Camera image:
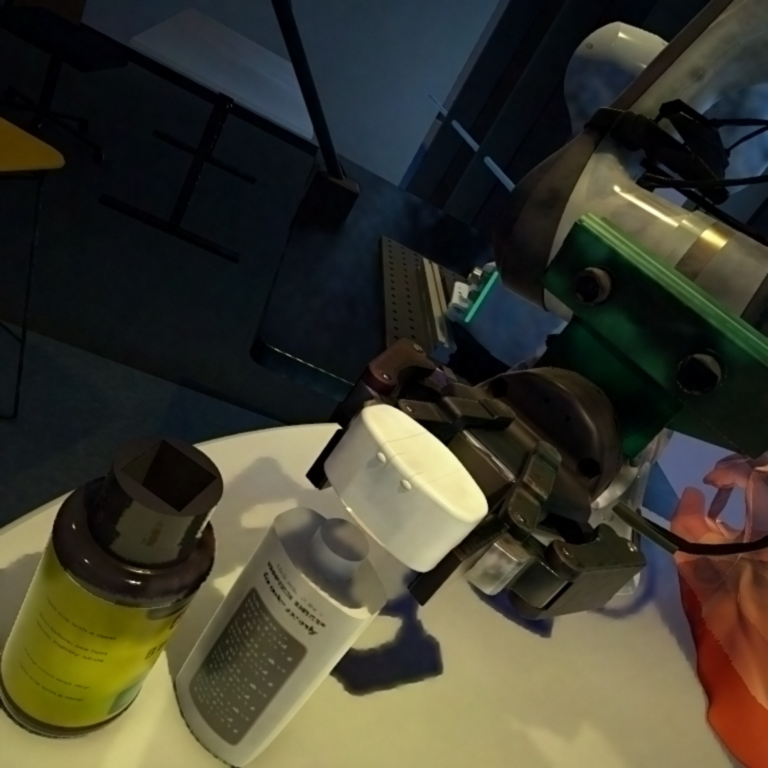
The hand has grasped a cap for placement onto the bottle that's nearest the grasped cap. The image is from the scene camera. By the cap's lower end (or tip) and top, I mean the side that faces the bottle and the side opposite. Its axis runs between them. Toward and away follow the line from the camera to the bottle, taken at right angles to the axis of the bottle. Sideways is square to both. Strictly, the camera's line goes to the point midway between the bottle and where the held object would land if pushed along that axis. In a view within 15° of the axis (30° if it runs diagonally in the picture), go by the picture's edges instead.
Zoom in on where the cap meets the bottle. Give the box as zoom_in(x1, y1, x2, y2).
zoom_in(310, 450, 570, 710)
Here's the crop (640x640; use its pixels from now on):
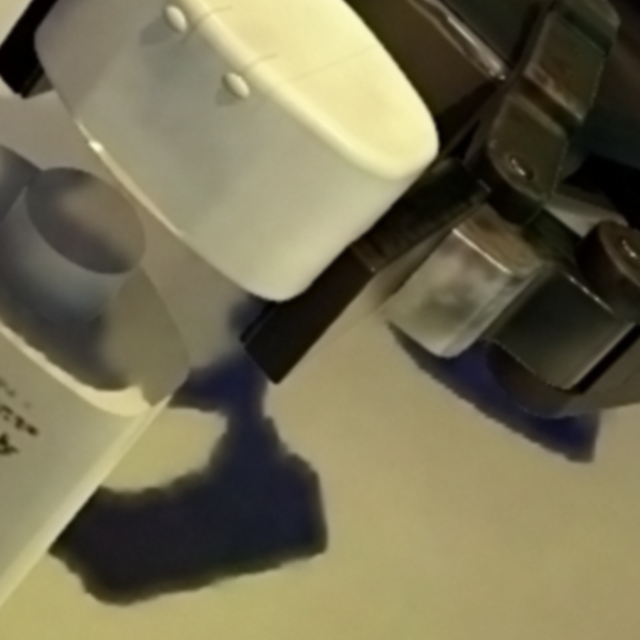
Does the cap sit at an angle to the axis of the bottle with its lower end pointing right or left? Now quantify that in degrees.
Left, 2°
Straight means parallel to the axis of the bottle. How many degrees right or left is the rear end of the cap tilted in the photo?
2° right.
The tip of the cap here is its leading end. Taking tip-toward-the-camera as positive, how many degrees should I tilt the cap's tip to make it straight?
-4 degrees
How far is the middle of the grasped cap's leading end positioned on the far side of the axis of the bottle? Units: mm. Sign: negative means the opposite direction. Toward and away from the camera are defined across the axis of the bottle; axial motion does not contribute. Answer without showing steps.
-5
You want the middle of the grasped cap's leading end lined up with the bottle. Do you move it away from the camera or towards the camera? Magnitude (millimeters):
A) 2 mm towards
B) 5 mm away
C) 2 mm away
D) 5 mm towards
B
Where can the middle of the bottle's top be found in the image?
(86, 218)
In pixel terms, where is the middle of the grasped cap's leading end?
(181, 147)
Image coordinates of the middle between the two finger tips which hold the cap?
(160, 165)
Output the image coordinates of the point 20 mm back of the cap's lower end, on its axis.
(272, 34)
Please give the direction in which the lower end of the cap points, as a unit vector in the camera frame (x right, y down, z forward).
[-0.54, 0.74, 0.39]
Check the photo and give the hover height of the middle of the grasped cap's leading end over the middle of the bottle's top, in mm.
22 mm
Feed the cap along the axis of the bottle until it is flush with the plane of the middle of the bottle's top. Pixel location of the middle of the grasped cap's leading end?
(99, 258)
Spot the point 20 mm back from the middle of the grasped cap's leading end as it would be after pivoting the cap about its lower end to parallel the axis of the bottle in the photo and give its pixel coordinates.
(263, 34)
